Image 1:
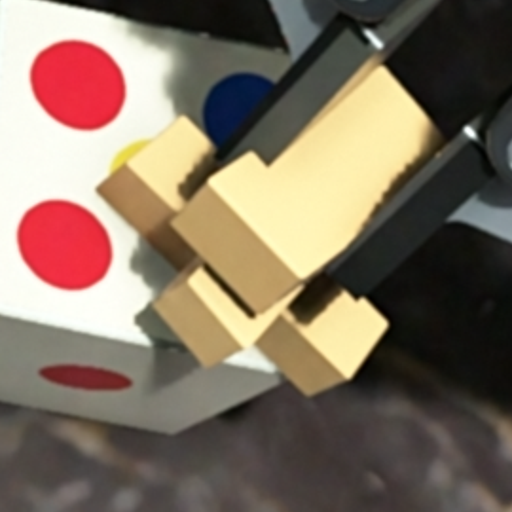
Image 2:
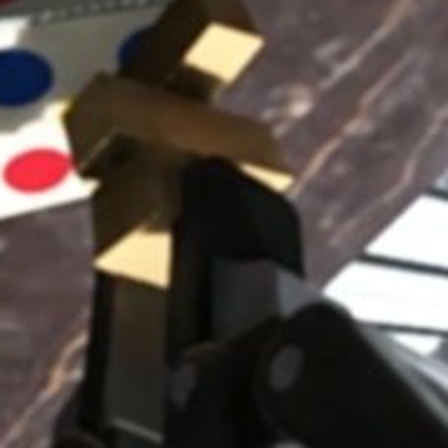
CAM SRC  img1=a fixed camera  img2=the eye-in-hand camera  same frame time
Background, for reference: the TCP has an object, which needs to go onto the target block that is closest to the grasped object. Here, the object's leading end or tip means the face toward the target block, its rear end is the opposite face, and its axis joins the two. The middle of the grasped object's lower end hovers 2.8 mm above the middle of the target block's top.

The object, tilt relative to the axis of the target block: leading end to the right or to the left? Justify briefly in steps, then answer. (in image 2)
Leading end at [192, 200]
10 mm back along its center line: [201, 246]
If it were straight, that would be at [208, 245]
The difference has a component of 7.4 px to the left
At about 5.83 px/mm, that's 7.4 / 5.83 = 1.3 mm
Its rear end leans asin(1.3 / 10) = 7° that way, so its leading end points to the right
Answer: Right
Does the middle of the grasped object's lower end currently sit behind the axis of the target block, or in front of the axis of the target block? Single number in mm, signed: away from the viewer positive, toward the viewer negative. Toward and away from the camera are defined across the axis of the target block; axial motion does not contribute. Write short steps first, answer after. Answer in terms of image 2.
Image 2: leading end at [192, 200], target block at [190, 179]
Image 1: leading end at [296, 210], target block at [304, 220]
Let g be the gap along the axis, d the offset away from image 2's camera, and s the offset to the right in image 2
s ≈ -0.7 mm
In image 2 it looks 3.7 mm out along the axis: 0.8 g + 0.6 d = 3.7
In image 1 it looks -0.1 mm out along the axis: 0.5 g - 0.76 d - 0.42 s = -0.1
Solving: g = 2.8 mm, d = 2.4 mm
Answer: +2.4
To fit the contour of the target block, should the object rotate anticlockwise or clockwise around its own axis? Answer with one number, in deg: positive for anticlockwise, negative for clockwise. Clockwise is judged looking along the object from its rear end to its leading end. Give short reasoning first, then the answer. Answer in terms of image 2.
Across its leading end, its midline runs from [157, 224] to [229, 174]
Matched to the target block, that would run from [164, 226] to [223, 171]
So it's rolled about 10° clockwise
Answer: +10
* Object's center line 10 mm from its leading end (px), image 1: [326, 182]
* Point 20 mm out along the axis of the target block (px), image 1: [366, 181]
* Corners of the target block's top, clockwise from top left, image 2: [113, 129], [294, 178], [253, 220], [71, 179]
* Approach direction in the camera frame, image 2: [-0.31, -0.68, 0.66]
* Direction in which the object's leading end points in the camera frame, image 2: [-0.18, -0.71, 0.68]
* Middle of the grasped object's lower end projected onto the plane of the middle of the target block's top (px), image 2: [188, 188]
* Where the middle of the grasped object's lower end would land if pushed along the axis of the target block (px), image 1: [288, 215]
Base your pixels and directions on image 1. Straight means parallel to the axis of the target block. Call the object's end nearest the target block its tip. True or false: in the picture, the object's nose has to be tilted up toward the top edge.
True
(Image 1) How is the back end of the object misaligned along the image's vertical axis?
Tilted up
